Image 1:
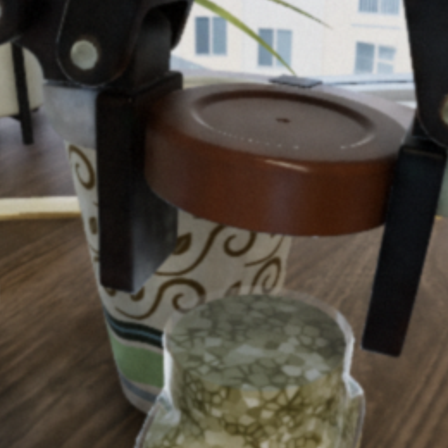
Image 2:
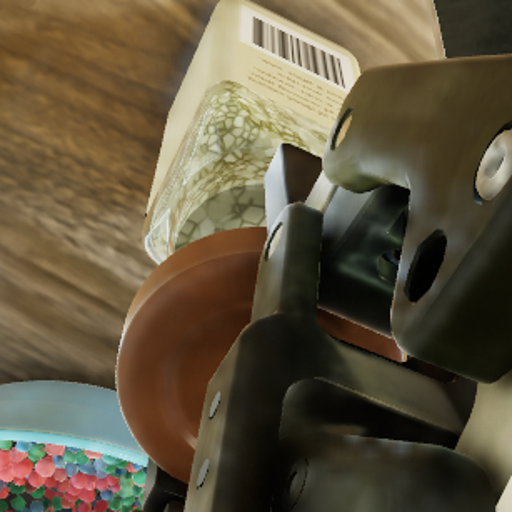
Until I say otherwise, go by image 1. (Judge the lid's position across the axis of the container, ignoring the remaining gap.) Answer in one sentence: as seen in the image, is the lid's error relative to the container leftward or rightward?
Its error is rightward.
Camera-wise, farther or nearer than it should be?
Farther
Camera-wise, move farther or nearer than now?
Nearer
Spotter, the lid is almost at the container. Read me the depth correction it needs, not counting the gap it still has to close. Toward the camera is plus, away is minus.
+1 mm
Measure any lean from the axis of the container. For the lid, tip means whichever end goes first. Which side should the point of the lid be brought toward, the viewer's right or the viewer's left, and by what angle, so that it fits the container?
The viewer's right, 5°
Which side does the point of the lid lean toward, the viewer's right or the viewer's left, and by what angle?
The viewer's left, 5°
